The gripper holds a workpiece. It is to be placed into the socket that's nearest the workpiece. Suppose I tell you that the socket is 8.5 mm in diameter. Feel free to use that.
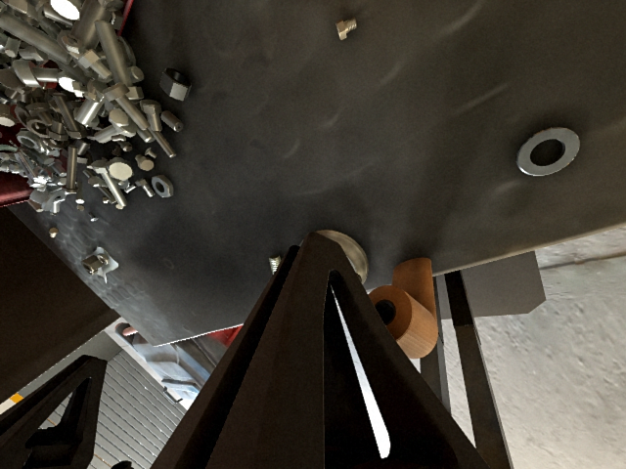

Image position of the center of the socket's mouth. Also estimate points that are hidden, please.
(383, 312)
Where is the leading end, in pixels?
(357, 282)
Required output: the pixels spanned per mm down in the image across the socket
2.6
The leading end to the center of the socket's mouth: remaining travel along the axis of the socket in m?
0.0089 m
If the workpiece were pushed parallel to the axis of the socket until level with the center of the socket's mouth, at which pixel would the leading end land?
(369, 290)
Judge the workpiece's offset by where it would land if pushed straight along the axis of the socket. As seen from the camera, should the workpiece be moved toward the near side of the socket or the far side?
near
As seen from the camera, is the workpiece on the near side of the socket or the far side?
far
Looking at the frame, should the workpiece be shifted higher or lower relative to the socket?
Lower
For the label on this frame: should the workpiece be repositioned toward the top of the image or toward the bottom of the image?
Bottom
